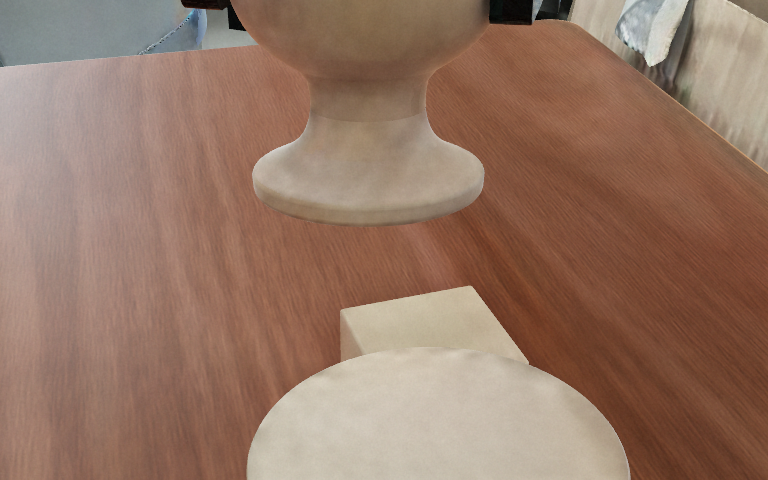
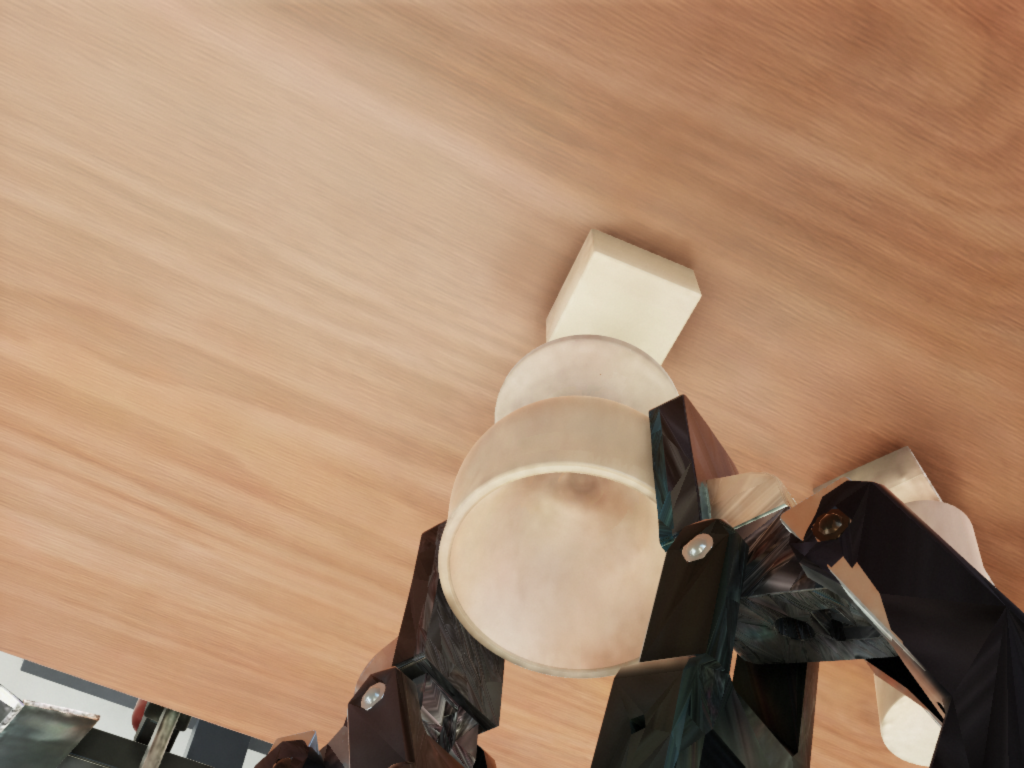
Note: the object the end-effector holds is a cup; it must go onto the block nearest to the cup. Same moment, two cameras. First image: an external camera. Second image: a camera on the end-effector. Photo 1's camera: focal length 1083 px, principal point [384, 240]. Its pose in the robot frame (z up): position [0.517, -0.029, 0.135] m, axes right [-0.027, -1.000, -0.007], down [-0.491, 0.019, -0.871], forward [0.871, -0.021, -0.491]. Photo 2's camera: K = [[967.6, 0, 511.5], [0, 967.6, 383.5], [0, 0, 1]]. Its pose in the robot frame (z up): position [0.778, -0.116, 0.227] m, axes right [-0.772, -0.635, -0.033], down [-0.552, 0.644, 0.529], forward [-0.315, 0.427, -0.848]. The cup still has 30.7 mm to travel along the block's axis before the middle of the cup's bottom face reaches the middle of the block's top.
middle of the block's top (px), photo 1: [431, 333]
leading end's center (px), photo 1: [368, 187]
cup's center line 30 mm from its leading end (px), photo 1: [366, 22]
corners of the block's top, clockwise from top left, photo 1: [337, 307], [472, 283], [532, 361], [383, 392]
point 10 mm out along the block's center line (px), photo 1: [432, 289]
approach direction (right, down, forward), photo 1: [0.01, 0.87, 0.49]
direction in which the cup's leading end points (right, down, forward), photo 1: [0.01, 0.93, 0.38]
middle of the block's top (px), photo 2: [622, 321]
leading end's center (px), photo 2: [588, 416]
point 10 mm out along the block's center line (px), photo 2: [625, 341]
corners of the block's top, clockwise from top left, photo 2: [594, 249], [704, 294], [649, 388], [544, 348]
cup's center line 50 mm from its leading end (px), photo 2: [572, 551]
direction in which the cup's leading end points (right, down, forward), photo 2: [0.13, -0.45, 0.88]
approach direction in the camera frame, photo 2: [0.03, -0.53, 0.85]
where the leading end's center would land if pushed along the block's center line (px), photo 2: [584, 348]
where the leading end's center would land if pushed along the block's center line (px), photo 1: [370, 328]
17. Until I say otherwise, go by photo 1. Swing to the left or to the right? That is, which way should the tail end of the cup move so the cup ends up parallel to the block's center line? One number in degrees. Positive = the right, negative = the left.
0.0
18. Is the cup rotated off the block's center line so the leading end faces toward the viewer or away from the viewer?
toward
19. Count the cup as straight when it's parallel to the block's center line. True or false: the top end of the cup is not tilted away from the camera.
False
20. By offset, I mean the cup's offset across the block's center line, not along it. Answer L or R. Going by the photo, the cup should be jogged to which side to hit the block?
R
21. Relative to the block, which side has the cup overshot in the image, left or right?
Left
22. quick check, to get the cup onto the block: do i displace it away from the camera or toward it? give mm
toward the camera, 1.7 mm
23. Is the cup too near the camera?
No
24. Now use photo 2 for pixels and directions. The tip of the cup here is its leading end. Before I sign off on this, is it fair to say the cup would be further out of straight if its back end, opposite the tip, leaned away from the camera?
No
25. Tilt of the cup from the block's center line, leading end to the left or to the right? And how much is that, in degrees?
right, 4.7°
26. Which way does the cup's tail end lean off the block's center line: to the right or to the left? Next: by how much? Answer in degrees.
left, 4.7°
